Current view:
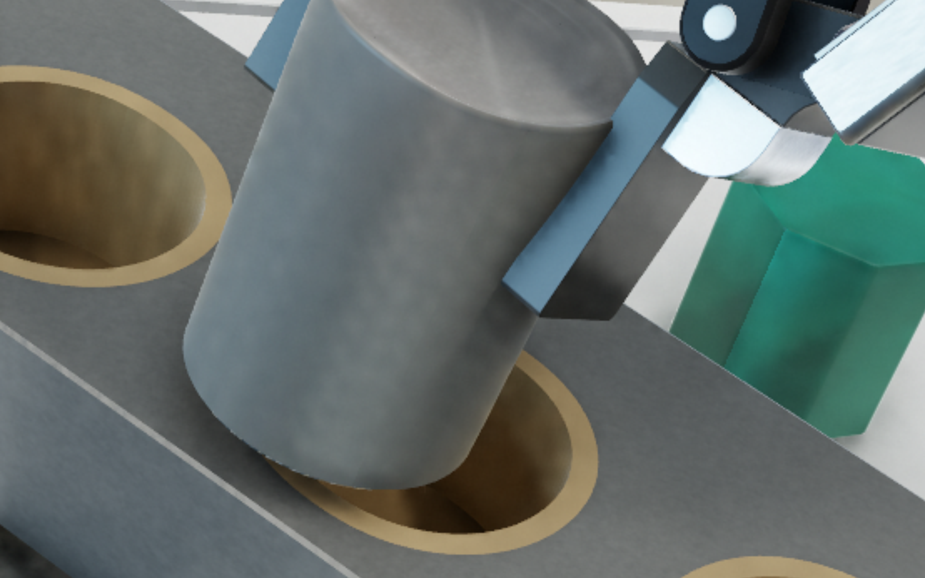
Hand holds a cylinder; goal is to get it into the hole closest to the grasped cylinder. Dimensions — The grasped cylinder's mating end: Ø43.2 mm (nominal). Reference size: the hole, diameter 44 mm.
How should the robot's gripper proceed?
Tilt the cylinder's top 4.6° left and 4.6° to the near side, pivoting on its leading end. Shift the cylinder 13.7 mm right and 5.1 mm to the far side. Then slide it straight in.
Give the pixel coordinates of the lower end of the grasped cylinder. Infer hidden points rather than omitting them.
(329, 388)
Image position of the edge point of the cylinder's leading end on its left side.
(185, 328)
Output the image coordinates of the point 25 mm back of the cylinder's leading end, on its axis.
(390, 249)
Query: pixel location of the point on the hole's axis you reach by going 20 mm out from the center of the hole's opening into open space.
(459, 316)
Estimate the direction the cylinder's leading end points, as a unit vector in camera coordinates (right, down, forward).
[-0.37, 0.76, 0.53]
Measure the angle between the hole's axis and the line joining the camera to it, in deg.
49.9
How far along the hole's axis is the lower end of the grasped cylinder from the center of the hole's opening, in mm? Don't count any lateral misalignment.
4.6 mm
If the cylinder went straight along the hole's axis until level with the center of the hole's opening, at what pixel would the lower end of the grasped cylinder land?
(321, 412)
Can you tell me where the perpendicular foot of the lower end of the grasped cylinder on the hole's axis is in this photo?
(429, 398)
